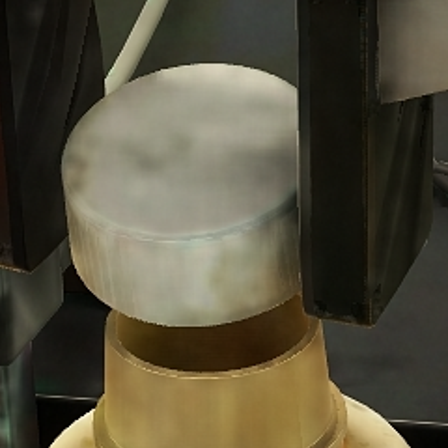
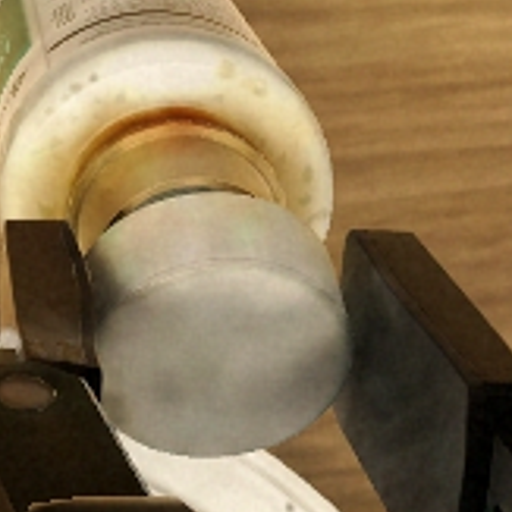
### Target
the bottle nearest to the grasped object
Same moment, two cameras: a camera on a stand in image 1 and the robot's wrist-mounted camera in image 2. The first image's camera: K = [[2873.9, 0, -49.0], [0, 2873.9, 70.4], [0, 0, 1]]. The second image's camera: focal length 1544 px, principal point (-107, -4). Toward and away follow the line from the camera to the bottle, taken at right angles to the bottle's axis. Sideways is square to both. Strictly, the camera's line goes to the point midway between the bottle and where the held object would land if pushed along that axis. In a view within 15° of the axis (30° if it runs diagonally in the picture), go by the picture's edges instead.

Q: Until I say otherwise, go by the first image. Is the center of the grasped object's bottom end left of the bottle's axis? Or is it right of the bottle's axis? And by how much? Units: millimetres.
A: 0 mm

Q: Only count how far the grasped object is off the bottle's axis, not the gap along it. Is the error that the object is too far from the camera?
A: Yes

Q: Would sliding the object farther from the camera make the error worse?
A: Yes

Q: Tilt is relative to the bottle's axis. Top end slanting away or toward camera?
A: toward

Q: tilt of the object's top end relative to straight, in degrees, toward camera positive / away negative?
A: +15°

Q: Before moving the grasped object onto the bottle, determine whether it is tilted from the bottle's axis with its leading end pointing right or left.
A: Right

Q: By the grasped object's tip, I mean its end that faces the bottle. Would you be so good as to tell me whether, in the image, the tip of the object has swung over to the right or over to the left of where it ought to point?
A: It has swung 4° over to the right.
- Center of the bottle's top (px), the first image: (212, 320)
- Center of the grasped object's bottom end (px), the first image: (206, 232)
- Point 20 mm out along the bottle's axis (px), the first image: (200, 146)
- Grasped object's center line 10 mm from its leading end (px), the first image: (193, 160)
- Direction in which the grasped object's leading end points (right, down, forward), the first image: [0.18, 0.76, 0.62]
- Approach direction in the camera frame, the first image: [0.10, 0.90, 0.42]
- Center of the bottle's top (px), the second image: (192, 270)
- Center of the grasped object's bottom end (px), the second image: (200, 292)
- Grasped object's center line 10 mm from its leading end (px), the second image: (217, 358)
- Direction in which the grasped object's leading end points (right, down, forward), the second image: [0.00, -0.50, 0.87]
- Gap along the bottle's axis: 9 mm
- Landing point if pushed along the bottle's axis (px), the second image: (186, 256)
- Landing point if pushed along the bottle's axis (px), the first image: (211, 311)

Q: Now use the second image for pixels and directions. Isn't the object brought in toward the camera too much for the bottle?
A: Yes

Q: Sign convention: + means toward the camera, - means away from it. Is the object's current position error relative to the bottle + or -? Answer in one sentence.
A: The error is +.

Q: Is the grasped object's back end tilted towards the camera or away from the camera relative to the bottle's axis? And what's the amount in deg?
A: 15 deg away
